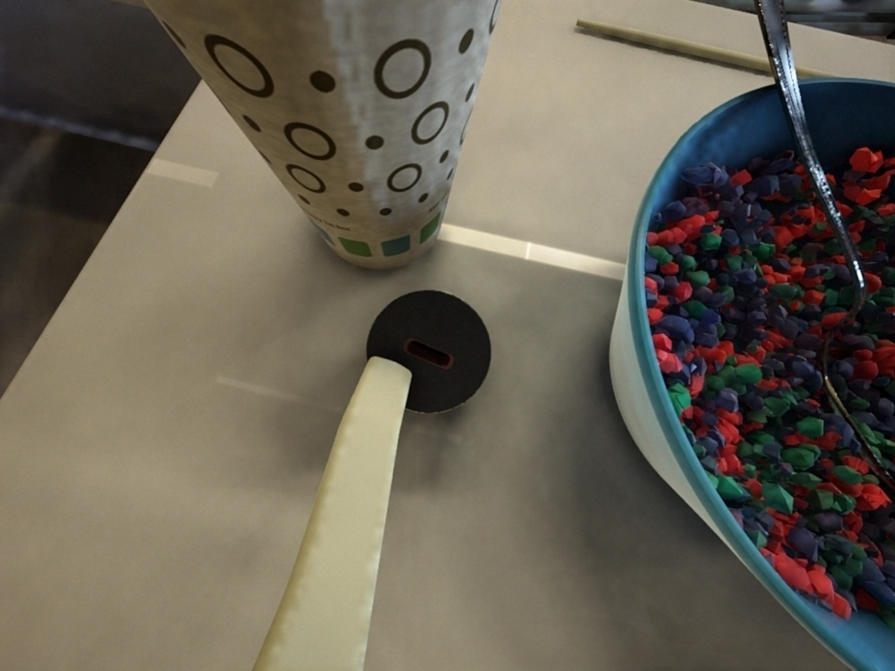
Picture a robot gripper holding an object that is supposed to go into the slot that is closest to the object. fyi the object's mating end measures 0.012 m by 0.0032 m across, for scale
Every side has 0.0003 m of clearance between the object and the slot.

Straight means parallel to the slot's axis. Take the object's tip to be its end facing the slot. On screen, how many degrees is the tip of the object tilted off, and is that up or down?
10°, up

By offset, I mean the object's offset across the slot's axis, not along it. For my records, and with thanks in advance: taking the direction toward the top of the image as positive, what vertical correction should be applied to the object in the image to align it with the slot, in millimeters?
+2 mm

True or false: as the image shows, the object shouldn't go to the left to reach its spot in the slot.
True

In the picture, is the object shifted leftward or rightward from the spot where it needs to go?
It's shifted leftward.

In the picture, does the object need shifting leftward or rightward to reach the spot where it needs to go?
It needs shifting rightward.
